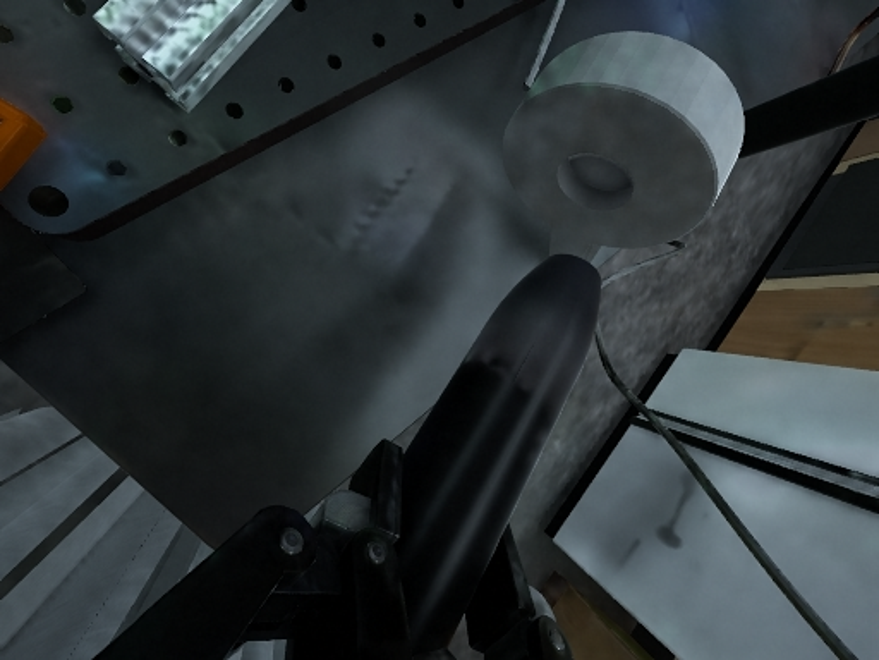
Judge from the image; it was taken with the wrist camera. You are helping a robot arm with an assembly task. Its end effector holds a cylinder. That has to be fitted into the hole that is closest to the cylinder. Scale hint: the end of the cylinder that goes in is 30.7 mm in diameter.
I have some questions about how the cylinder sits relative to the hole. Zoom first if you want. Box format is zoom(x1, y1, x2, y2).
zoom(350, 50, 820, 520)
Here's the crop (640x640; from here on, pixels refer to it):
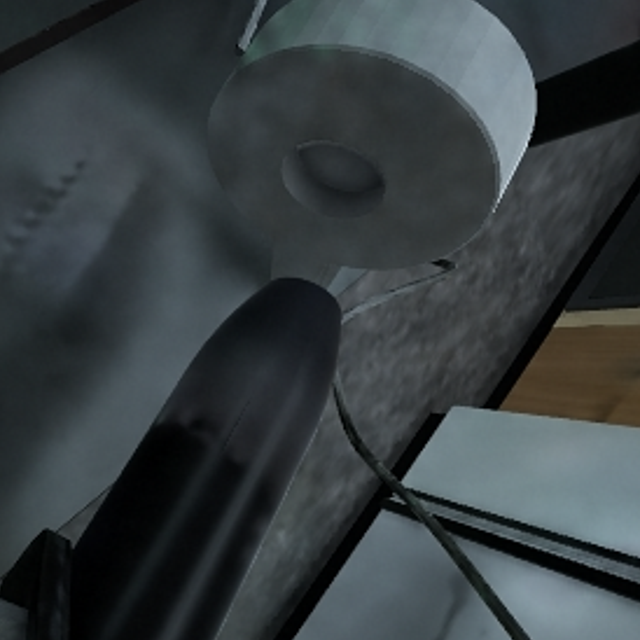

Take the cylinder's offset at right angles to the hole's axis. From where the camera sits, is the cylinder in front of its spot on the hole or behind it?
behind

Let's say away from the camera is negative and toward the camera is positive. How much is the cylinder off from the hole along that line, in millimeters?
-10 mm

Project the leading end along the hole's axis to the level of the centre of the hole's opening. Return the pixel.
(351, 215)

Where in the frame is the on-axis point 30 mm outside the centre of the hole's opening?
(284, 261)

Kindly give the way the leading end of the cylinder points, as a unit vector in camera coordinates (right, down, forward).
[0.53, -0.78, 0.33]

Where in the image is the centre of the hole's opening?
(330, 182)

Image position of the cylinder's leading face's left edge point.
(264, 285)

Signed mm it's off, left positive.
-11 mm

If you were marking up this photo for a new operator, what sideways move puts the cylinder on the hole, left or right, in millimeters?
Left, 11 mm

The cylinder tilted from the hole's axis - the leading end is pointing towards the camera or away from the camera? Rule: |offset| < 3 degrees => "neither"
away

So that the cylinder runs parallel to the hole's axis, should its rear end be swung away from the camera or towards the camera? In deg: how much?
10 degrees away

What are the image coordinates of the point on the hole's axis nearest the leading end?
(277, 273)

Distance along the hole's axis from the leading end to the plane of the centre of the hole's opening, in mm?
34 mm

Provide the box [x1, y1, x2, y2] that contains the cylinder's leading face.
[263, 273, 344, 330]

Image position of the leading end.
(301, 303)

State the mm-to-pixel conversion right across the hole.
3.4

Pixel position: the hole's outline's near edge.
(348, 145)

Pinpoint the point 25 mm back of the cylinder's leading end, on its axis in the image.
(267, 366)
